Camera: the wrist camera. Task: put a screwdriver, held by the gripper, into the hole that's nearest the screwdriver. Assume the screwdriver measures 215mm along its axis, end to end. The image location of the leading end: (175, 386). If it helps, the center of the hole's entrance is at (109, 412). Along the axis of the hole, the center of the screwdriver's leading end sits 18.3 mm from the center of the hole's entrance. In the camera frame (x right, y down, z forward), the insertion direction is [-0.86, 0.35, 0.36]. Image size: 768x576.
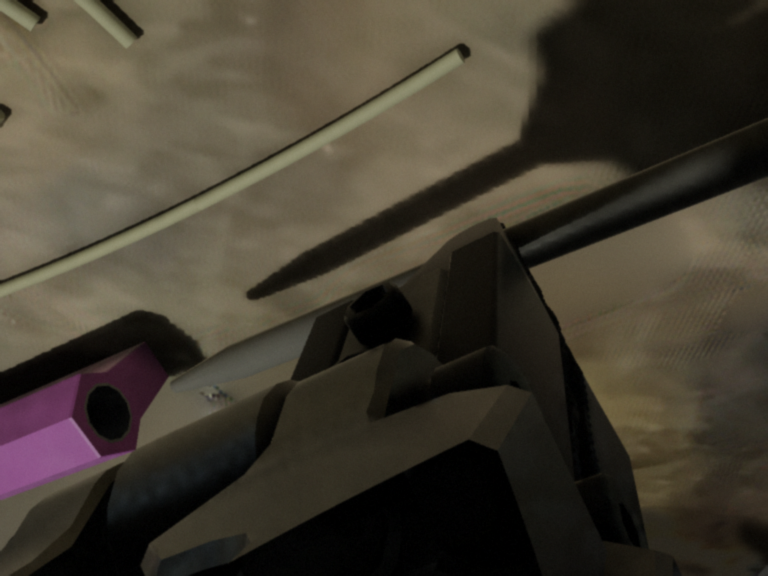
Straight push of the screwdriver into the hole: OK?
No. Swing the screwdriver's tail end 8° further from the camera, pivoting on its leading end. Shift the screwdriver 3 mm further from the camera. Then push it straight in.
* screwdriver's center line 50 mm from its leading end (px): (417, 289)
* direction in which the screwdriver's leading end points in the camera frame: [-0.80, 0.33, 0.49]
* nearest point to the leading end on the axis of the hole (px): (185, 381)
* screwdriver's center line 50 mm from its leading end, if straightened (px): (434, 282)
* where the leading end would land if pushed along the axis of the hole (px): (97, 417)
